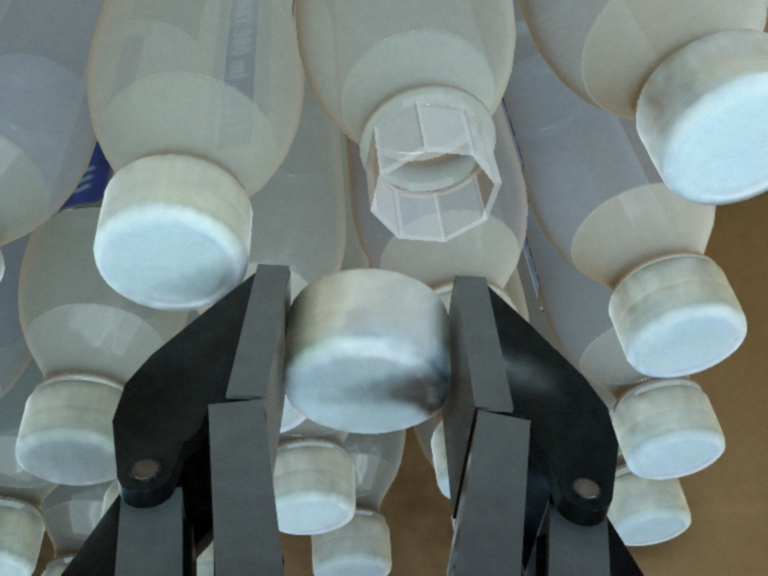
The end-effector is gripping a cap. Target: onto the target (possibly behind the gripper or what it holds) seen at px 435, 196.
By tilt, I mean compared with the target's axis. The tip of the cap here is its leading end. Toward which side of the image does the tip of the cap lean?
Right

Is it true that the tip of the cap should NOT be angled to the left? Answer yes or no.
no

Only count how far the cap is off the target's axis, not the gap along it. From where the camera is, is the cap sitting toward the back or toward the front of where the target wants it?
back

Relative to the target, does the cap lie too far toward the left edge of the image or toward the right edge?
It lies too far toward the left edge.
